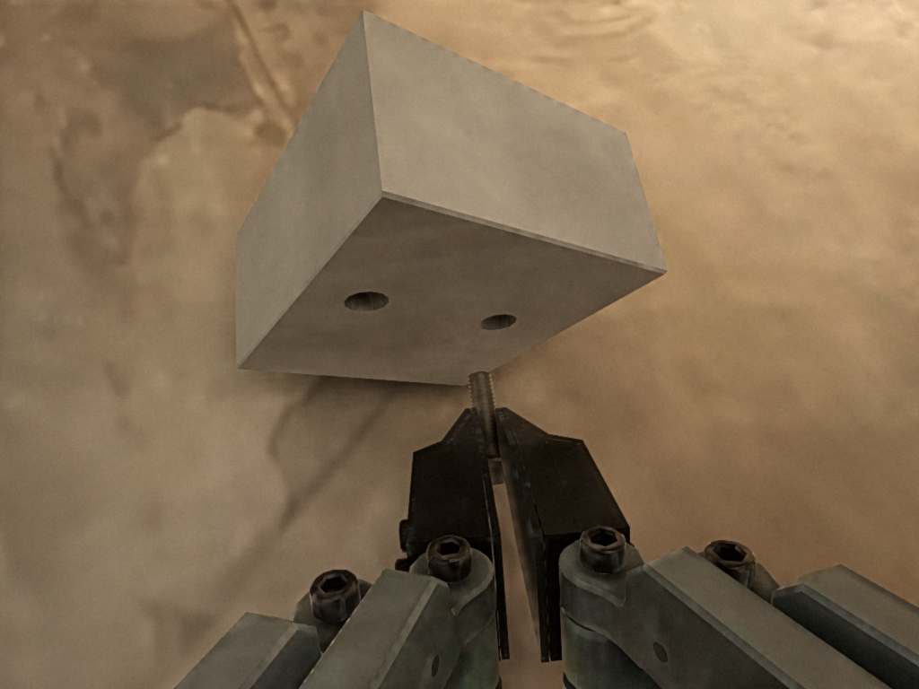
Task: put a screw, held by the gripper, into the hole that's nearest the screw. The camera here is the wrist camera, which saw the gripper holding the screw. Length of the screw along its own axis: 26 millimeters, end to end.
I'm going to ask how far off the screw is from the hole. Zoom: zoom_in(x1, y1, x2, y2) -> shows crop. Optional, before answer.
zoom_in(330, 300, 590, 560)
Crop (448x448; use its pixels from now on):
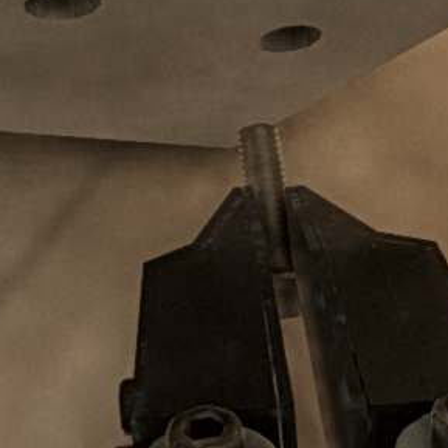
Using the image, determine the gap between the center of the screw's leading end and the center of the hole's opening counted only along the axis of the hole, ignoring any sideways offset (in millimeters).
11
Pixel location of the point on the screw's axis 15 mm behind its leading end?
(272, 235)
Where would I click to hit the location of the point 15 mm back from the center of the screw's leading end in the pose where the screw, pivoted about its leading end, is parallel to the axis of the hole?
(273, 234)
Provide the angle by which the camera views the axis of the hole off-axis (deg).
68
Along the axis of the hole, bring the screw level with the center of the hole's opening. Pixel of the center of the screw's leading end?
(245, 56)
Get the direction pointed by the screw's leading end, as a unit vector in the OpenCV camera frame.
[-0.13, -0.93, 0.35]
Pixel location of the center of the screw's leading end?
(257, 128)
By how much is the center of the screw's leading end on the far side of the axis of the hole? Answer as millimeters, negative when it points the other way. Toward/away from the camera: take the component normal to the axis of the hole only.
4
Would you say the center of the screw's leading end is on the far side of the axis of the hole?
yes
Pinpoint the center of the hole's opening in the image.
(289, 39)
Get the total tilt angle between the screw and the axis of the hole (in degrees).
1
